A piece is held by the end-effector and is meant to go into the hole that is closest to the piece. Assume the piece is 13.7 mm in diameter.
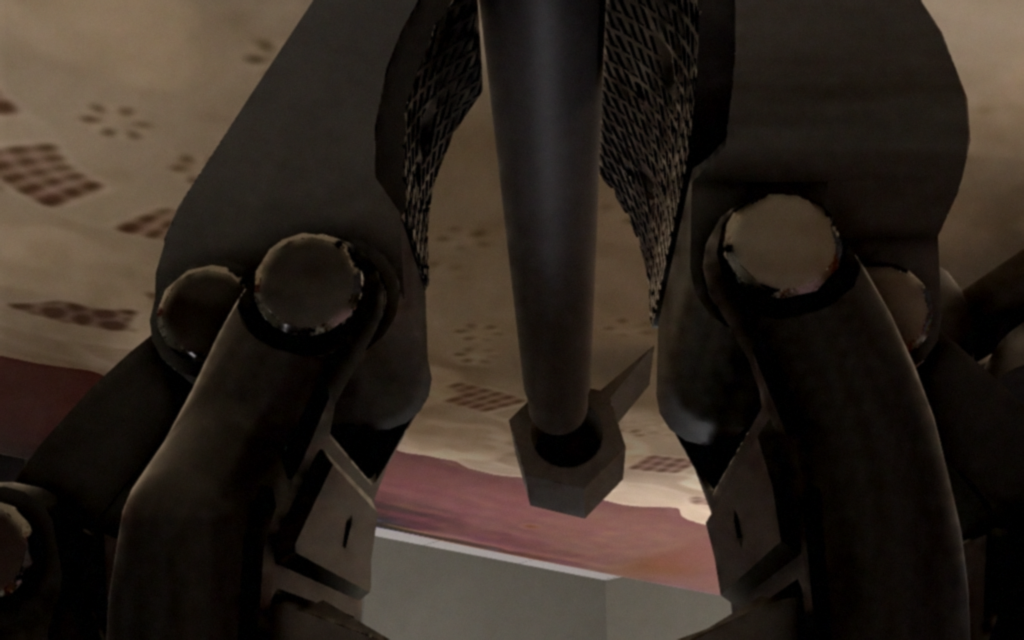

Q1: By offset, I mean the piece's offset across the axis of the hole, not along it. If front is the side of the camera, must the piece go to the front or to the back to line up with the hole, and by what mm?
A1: To the front, 3 mm.
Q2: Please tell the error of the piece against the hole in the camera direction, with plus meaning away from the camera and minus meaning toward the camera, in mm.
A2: +3 mm
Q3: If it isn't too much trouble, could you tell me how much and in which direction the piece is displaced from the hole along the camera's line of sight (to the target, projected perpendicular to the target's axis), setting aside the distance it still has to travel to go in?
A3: 3 mm away from the camera
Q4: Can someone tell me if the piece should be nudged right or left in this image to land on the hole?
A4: It should be nudged right.
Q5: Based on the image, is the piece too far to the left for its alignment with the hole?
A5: Yes
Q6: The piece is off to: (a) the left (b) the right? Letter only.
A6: a
